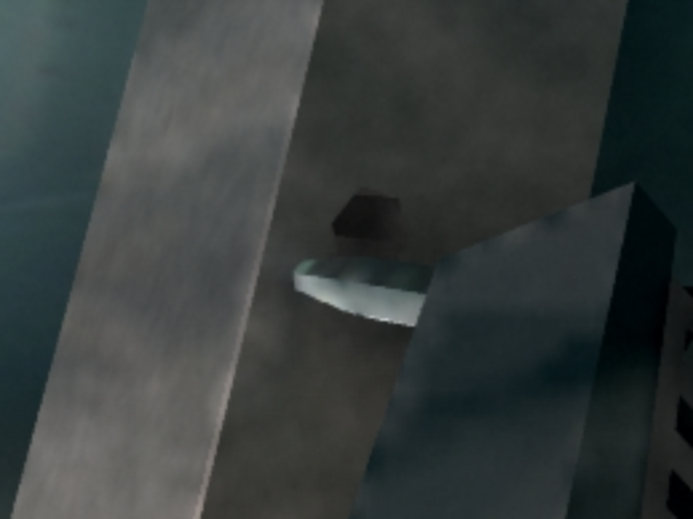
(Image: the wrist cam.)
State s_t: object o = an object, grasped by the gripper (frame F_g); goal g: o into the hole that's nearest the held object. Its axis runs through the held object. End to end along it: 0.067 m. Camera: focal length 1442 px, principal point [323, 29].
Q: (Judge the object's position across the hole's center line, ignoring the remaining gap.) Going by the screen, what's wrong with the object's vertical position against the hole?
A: It's low
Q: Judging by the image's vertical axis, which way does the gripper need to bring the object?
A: Up
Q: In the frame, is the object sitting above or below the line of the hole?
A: Below
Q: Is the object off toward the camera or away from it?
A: toward
